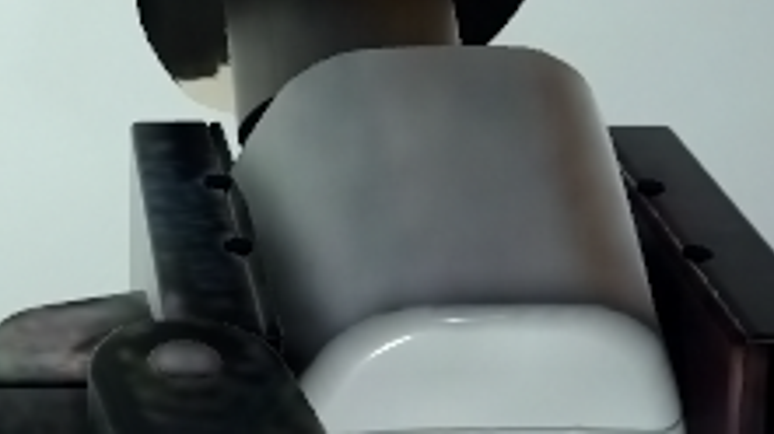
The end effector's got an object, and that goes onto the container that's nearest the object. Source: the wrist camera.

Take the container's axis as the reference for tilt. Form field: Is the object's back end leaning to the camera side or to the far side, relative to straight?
The back end leans 16° to the camera side.
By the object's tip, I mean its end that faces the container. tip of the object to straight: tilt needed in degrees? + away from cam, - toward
-16°
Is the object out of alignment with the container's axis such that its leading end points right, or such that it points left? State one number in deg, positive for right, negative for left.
-3
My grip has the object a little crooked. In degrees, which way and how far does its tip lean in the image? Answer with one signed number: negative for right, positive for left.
3°
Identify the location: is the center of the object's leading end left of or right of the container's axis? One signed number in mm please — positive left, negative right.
-2.8
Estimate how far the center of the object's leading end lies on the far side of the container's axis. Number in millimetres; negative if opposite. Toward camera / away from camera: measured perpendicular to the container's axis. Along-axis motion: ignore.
+6.1
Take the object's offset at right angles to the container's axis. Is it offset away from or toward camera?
Away
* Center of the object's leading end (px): (410, 253)
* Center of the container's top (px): (355, 130)
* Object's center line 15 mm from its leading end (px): (446, 420)
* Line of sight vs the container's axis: 65 deg
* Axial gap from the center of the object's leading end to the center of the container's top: 7.9 mm
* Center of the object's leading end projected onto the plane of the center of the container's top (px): (395, 159)
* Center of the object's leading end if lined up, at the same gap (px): (369, 226)
